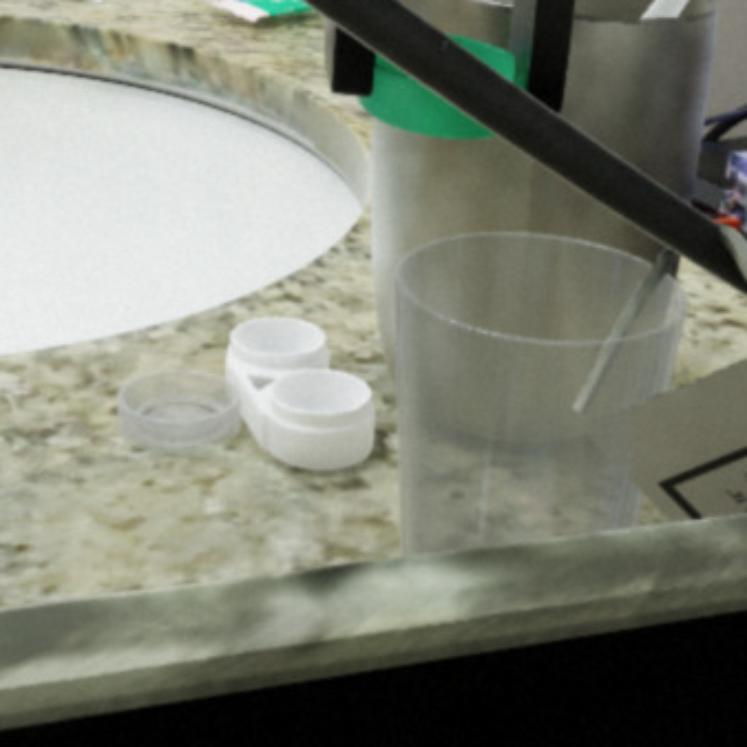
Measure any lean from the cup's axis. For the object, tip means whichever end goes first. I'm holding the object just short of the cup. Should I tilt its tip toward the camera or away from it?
Toward the camera.

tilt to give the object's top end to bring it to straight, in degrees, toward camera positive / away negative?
-5°

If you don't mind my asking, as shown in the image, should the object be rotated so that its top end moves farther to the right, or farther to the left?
Its top end should move 2° farther to the left.

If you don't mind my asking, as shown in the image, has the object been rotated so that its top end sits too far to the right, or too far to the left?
Its top end sits 2° too far to the right.

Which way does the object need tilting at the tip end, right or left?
Right

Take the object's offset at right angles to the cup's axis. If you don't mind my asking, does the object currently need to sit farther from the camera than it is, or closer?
closer

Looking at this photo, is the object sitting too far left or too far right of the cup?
It's sitting too far left.

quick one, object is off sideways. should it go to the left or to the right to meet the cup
to the right

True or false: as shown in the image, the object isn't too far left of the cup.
False
